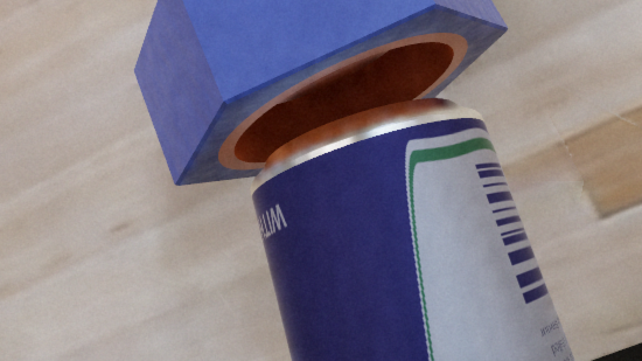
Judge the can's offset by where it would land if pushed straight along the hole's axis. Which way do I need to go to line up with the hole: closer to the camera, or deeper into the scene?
Deeper into the scene.
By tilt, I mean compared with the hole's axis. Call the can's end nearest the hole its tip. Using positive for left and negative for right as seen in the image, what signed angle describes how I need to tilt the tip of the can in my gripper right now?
8.3°
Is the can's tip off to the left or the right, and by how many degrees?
The right, 8.3°
